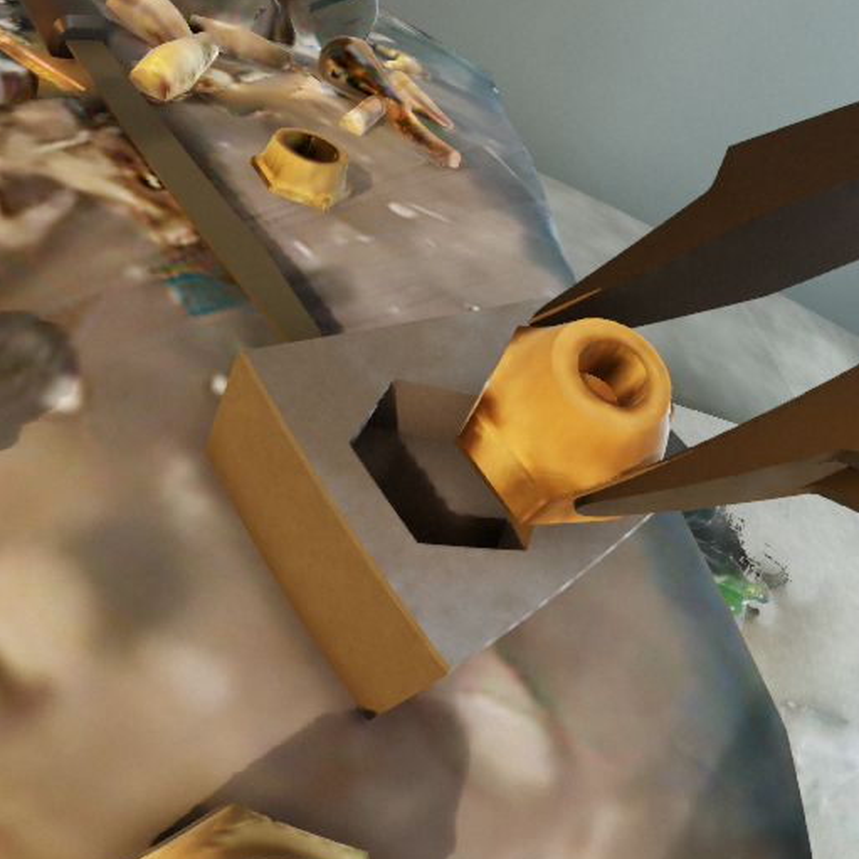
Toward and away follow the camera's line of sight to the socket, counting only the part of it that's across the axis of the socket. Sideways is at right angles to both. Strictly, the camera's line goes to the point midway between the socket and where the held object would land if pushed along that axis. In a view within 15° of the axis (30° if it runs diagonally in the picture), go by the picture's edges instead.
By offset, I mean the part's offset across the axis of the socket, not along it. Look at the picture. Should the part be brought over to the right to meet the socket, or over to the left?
left

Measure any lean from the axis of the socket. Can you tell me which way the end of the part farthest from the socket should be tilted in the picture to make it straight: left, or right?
Right

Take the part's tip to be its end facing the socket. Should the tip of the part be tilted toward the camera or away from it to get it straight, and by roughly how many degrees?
Toward the camera, 18°

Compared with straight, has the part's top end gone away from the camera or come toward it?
Toward

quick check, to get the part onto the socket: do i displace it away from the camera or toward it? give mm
toward the camera, 10.9 mm
